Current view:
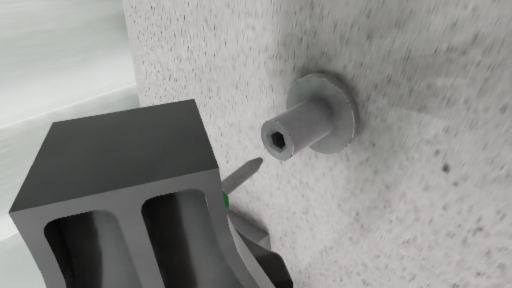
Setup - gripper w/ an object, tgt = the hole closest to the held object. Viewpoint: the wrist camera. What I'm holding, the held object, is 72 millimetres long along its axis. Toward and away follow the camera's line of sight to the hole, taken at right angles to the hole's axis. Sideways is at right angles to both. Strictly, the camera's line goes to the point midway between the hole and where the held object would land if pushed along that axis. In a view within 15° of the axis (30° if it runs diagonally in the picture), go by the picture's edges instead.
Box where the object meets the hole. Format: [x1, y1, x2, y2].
[190, 80, 290, 180]
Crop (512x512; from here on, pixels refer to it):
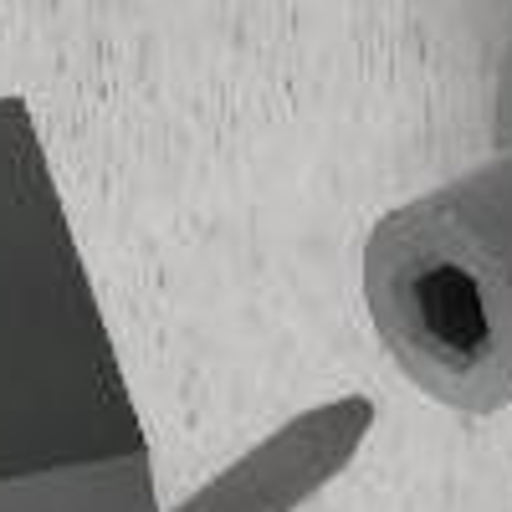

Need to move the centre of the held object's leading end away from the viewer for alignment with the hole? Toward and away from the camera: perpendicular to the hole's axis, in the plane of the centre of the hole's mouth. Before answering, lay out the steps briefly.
Leading end at (364, 407), hole at (441, 311)
Gap along the axis ≈ 7.5 mm
Pushed straight in, it lands at (416, 375)
Its miss has a component of 54.0 px away from the viewer
Scale that way ≈ 6.25 px/mm
Offset = 54.0 / 6.25 = 8.6 mm
Answer: no

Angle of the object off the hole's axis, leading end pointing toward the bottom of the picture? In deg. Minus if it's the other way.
-5
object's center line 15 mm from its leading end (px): (263, 486)
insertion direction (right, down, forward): [0.71, -0.40, 0.58]
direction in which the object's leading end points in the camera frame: [0.63, -0.46, 0.62]
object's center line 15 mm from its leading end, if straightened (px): (252, 475)
